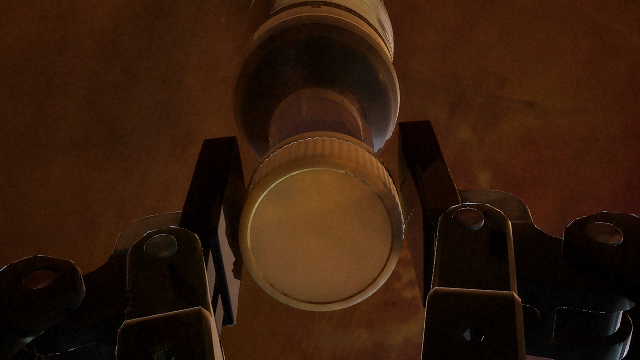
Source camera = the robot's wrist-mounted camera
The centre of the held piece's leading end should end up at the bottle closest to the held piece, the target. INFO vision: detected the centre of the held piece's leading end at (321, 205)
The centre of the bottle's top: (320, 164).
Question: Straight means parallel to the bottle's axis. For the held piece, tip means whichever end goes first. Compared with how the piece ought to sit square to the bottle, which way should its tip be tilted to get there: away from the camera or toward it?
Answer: Toward it
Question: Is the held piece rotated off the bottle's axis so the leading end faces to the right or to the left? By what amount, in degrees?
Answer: 0°
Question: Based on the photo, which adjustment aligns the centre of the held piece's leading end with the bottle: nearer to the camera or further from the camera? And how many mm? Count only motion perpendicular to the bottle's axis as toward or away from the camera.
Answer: 0.0 mm
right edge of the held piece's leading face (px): (398, 203)
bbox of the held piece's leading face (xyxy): [246, 131, 397, 274]
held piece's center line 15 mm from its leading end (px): (321, 231)
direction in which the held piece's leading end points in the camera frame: [0.00, -0.30, 0.95]
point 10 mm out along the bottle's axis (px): (321, 179)
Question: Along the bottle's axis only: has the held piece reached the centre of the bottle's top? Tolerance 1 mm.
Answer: no
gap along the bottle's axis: 25.4 mm
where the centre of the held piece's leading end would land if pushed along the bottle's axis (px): (320, 164)
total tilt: 4°
